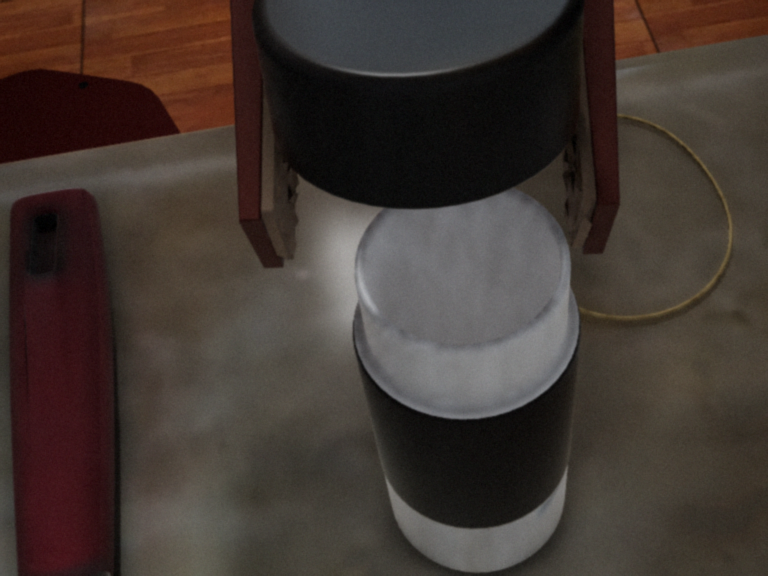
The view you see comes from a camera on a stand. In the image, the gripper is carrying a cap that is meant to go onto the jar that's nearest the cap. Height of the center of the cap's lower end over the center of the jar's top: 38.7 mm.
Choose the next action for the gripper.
Tilt the cap's upper end 10 degrees closer to the camera, pivoting on its leading end. Shift the cap 4.9 mm right and 1.9 mm closer to the camera. Then guide it straight on.
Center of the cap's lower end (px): [424, 111]
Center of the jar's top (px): [461, 258]
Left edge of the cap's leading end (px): [274, 122]
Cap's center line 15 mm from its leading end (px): [418, 31]
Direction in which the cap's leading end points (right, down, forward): [0.09, 0.71, 0.70]
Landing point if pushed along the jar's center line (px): [435, 252]
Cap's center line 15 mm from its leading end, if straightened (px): [419, 41]
